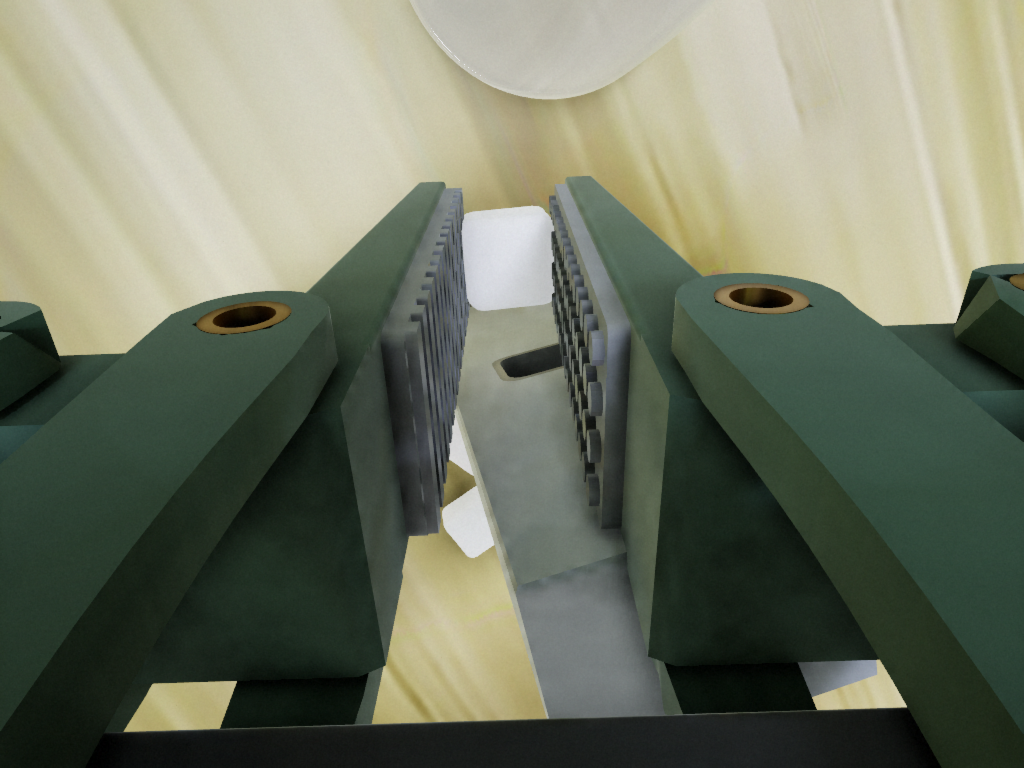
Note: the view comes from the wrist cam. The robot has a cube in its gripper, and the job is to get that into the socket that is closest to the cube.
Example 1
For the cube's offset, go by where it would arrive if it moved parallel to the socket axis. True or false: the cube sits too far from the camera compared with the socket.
False

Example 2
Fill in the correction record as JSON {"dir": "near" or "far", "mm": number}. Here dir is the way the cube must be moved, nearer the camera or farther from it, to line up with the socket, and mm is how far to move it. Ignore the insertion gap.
{"dir": "far", "mm": 2}

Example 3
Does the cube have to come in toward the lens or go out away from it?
out

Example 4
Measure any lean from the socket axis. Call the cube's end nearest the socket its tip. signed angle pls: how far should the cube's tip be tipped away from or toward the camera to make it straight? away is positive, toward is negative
-6°

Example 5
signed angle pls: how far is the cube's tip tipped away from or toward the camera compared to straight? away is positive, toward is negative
+6°

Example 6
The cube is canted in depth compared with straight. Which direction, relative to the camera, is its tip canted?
Away from the camera

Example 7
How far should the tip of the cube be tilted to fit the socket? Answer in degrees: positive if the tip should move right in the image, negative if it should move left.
+8°

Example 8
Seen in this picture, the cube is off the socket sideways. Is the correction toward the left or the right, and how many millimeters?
Toward the right, 5 mm

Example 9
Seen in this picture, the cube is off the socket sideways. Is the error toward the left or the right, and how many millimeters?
Toward the left, 5 mm

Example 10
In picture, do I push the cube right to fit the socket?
Yes
